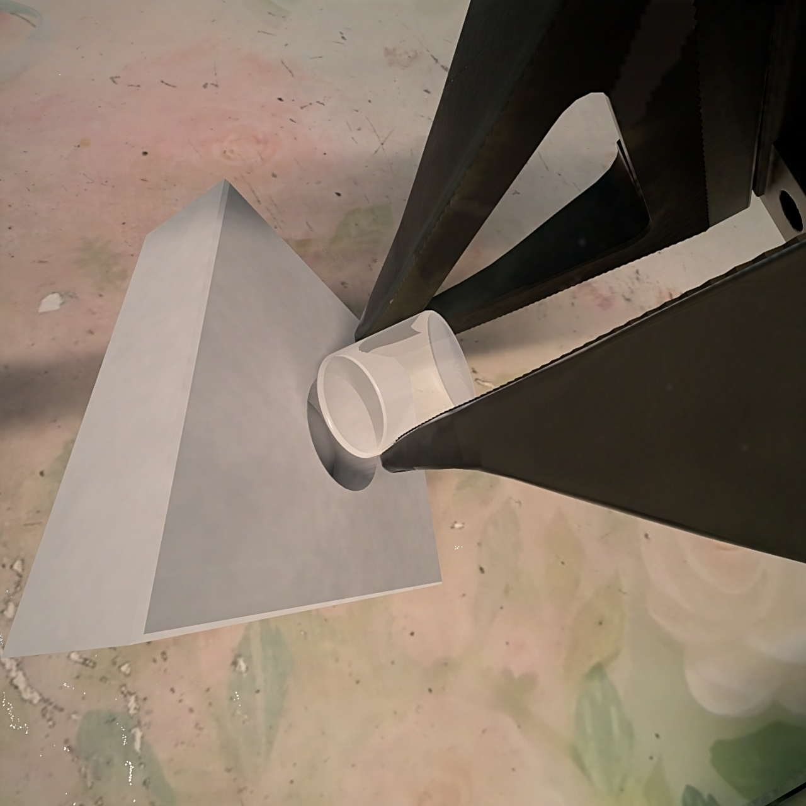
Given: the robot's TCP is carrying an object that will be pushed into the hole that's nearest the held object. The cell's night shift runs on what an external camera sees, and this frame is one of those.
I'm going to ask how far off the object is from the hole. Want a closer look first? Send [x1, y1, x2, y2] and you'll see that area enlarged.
[260, 240, 570, 550]
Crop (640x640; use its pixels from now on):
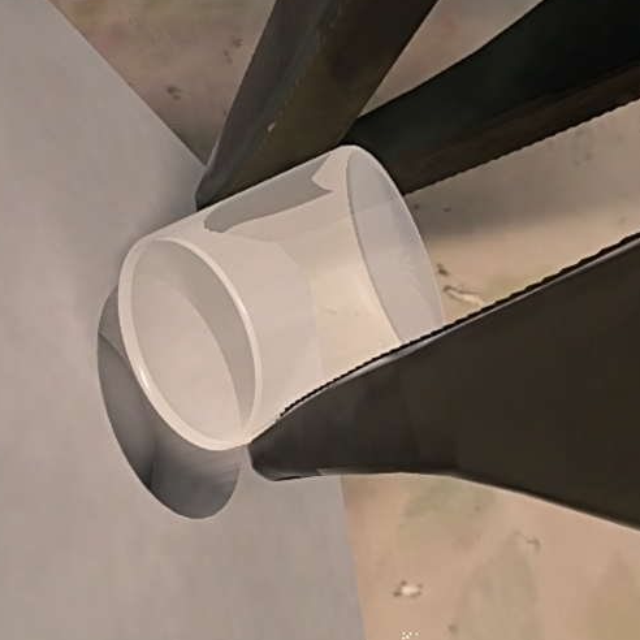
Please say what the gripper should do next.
Swing the object's rear end 5 deg away from the camera, pivoting on its leading end. Shift the object 5.1 mm down in the image. Then guide it straight in.
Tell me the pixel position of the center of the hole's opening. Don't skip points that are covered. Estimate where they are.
(179, 392)
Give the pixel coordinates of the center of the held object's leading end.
(196, 339)
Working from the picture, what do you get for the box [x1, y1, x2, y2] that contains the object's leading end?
[116, 233, 258, 451]
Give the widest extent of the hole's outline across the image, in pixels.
253
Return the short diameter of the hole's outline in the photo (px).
128
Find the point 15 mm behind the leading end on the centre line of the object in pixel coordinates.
(310, 296)
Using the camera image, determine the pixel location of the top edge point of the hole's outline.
(139, 274)
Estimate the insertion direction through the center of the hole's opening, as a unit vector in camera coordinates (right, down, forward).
[-0.89, 0.30, 0.33]
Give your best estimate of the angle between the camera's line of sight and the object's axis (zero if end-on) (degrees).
58
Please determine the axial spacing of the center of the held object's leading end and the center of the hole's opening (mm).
3.7
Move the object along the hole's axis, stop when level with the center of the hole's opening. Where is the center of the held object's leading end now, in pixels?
(168, 349)
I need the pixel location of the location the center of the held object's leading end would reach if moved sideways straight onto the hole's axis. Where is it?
(207, 383)
